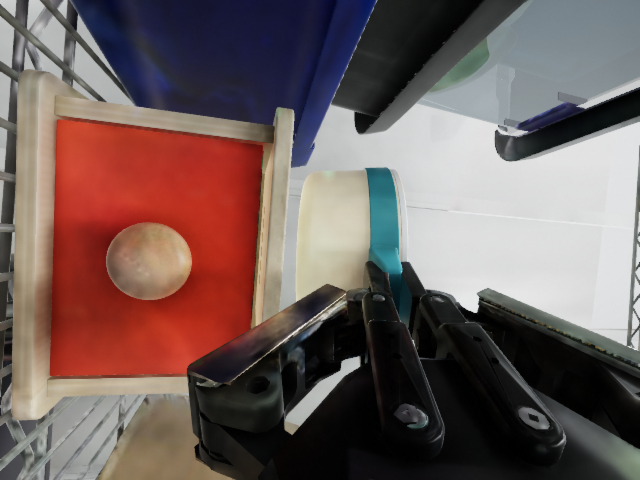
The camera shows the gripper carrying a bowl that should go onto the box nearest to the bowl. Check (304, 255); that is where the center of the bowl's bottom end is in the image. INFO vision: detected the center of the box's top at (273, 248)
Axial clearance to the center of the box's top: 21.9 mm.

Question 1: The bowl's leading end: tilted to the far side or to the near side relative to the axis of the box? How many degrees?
far side, 14°
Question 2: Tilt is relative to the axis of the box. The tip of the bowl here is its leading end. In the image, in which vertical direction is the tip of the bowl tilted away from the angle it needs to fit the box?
Down
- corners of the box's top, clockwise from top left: (296, 103), (271, 418), (262, 319), (274, 158)
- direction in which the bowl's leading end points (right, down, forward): [-1.00, -0.03, 0.04]
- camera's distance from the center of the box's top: 22.9 cm
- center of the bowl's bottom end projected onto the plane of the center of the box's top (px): (273, 253)
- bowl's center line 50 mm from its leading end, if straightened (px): (369, 259)
